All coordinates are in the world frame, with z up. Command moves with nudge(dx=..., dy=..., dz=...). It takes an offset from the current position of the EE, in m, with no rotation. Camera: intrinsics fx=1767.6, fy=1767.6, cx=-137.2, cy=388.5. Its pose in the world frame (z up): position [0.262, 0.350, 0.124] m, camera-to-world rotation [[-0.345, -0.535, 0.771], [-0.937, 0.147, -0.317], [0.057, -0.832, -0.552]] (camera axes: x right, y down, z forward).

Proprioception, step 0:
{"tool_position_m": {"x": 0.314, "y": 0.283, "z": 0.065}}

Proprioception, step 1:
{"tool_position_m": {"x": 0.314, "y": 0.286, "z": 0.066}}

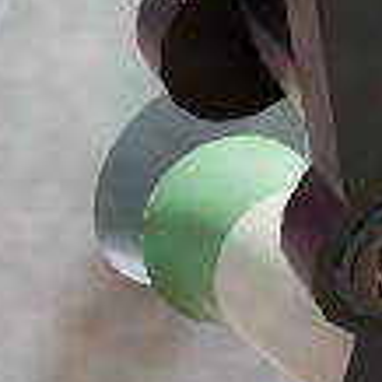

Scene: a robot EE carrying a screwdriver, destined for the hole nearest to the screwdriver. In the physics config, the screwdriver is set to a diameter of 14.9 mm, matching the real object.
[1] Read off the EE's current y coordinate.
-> 0.286 m
